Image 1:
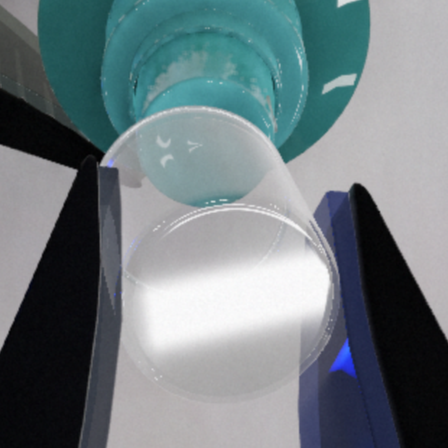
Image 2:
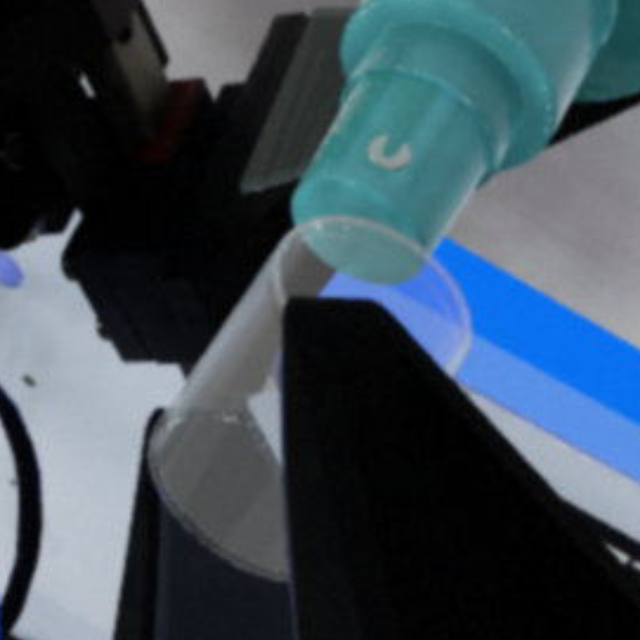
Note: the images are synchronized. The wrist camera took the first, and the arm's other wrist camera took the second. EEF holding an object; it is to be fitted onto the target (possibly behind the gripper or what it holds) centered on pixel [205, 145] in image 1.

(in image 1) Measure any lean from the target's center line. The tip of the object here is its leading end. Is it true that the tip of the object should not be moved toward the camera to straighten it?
No

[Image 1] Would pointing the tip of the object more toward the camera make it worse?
No

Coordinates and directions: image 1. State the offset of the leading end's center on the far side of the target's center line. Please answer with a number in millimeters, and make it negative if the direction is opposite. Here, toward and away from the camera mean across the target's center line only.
4.6

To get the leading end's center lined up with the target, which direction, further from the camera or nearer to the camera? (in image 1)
Nearer

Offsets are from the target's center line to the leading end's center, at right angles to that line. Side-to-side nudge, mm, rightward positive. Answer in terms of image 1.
1.3 mm

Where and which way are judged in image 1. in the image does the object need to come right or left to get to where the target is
right

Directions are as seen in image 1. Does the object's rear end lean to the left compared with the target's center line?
No

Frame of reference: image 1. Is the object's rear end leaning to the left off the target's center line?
No
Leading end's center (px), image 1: [191, 202]
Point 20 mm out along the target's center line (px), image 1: [204, 222]
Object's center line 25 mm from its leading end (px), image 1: [229, 302]
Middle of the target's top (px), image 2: [355, 235]
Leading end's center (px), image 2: [370, 302]
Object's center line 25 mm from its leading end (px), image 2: [246, 500]
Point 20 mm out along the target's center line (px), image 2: [258, 399]
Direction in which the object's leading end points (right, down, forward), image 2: [0.41, -0.49, 0.77]
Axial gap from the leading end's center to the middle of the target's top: 4.4 mm
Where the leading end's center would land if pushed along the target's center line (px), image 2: [389, 268]
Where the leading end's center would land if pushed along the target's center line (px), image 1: [191, 186]
